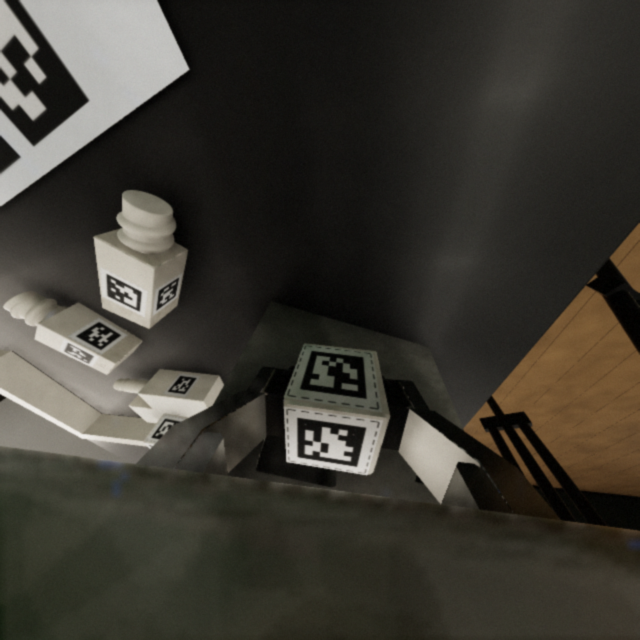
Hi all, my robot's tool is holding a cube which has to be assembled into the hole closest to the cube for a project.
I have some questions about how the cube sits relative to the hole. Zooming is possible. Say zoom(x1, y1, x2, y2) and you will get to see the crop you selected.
zoom(210, 320, 430, 540)
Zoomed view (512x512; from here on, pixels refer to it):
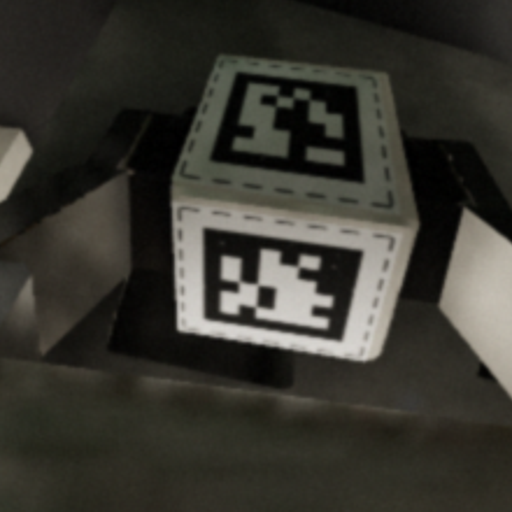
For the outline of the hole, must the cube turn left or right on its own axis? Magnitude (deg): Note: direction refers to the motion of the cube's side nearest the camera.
Right, 2.3 degrees
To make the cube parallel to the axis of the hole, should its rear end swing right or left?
Right
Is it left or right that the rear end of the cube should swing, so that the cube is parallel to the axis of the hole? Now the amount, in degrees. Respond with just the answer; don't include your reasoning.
Right, 12.0 degrees
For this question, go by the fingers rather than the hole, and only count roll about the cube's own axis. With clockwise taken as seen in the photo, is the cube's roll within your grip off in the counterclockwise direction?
No
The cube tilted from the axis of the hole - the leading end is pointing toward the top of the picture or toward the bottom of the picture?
Down
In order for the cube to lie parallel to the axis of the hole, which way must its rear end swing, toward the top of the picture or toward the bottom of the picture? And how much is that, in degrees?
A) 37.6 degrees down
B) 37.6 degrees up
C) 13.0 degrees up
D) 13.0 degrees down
D
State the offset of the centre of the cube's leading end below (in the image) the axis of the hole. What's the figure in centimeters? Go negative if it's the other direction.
0.11
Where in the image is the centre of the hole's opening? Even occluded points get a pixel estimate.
[217, 266]
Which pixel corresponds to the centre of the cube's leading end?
[282, 252]
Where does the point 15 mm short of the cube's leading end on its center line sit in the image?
[289, 191]
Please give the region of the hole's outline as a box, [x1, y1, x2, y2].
[103, 168, 301, 392]
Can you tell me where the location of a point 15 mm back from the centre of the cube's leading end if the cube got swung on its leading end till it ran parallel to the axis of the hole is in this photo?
[311, 213]
